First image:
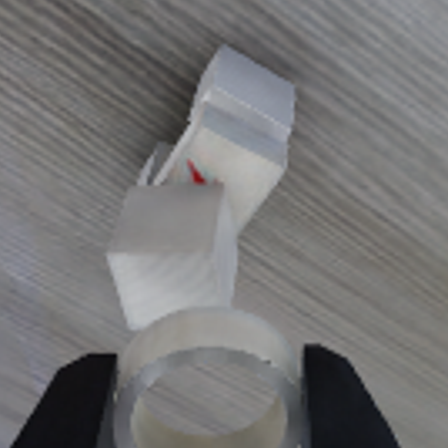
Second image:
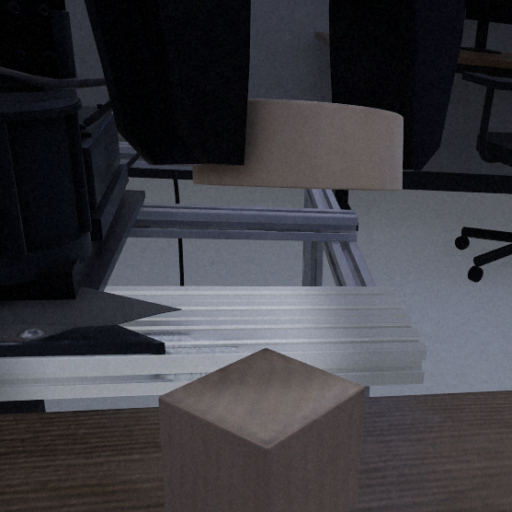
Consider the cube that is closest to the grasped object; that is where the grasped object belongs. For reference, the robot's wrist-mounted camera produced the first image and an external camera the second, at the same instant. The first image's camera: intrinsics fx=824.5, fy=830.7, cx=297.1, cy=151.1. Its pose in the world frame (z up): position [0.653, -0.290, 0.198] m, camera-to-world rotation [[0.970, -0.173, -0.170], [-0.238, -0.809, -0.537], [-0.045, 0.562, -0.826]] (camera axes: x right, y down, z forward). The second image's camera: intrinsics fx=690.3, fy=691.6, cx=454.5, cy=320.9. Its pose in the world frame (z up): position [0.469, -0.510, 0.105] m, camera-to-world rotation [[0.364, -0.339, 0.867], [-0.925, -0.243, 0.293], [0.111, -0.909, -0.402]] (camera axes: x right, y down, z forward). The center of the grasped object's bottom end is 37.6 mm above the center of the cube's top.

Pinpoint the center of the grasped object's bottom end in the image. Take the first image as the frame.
(209, 380)
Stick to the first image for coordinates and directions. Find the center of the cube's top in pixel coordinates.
(168, 293)
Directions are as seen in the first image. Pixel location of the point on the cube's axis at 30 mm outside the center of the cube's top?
(147, 378)
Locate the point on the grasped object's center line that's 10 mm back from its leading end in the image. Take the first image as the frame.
(209, 409)
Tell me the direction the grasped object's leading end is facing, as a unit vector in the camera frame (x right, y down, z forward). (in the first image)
[-0.09, -0.39, 0.91]
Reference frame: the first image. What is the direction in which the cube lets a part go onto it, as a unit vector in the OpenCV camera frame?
[0.04, -0.56, 0.83]
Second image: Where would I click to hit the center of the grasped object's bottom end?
(301, 187)
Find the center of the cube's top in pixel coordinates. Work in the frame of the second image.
(266, 390)
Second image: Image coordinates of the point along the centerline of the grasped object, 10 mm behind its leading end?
(300, 137)
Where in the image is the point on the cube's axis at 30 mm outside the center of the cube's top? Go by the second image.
(266, 249)
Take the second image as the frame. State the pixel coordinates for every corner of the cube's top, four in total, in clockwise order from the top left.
(156, 394), (266, 344), (367, 386), (266, 449)
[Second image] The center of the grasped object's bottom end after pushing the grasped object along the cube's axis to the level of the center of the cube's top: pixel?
(297, 349)
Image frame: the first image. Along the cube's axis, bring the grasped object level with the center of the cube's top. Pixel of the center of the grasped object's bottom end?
(227, 269)
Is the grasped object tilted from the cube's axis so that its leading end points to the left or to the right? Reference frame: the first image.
Left
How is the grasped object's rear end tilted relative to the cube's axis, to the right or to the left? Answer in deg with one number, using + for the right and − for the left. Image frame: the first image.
5
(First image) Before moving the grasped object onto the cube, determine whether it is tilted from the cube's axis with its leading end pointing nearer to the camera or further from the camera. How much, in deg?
12 degrees further
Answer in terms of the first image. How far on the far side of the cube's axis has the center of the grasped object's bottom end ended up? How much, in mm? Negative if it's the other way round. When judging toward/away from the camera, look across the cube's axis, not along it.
-12.7
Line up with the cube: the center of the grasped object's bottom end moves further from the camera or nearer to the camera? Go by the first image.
Further
